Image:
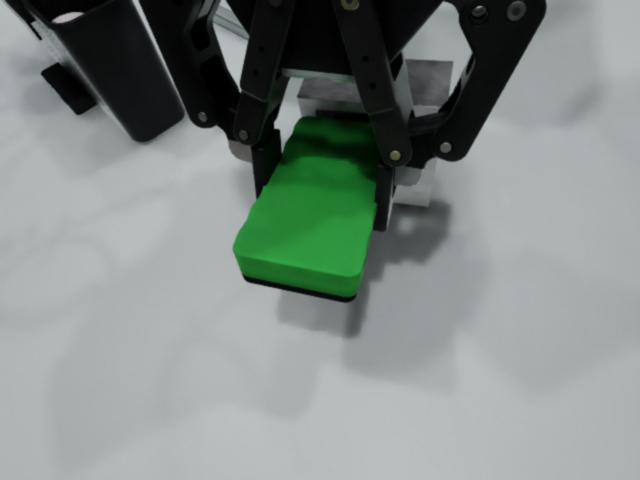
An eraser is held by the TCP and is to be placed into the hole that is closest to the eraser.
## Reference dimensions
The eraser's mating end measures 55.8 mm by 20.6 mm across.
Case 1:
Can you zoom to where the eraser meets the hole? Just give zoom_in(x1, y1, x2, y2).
zoom_in(230, 10, 550, 330)
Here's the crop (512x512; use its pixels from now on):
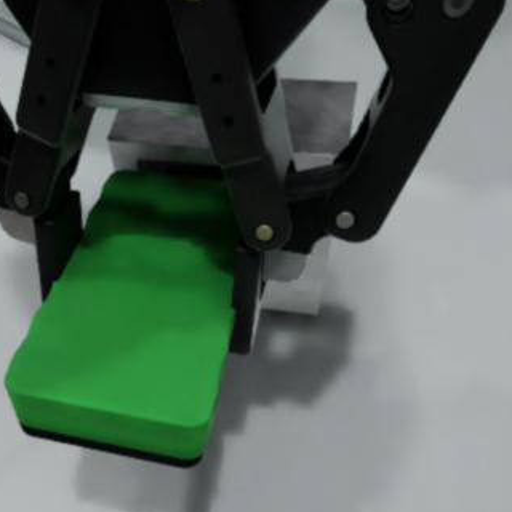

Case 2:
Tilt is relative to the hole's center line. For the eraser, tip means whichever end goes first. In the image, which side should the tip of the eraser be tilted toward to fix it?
Left

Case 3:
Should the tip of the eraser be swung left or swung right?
It should be swung left.

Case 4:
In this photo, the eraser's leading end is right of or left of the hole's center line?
Left

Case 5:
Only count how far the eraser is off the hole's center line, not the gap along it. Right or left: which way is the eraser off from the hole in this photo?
It's off to the left.

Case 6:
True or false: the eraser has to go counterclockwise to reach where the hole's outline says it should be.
True.

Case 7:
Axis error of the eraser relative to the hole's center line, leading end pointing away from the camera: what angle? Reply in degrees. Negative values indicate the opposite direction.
11

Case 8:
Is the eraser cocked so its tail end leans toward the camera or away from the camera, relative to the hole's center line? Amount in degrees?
Toward, 11°
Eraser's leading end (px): [188, 199]
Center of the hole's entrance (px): [226, 192]
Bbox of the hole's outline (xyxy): [148, 164, 309, 219]
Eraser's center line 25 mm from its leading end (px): [171, 243]
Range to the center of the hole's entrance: 24.3 cm
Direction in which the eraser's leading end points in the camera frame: [0.27, -0.75, 0.60]
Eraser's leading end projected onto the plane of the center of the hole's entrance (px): [193, 182]
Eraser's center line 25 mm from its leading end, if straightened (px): [172, 253]
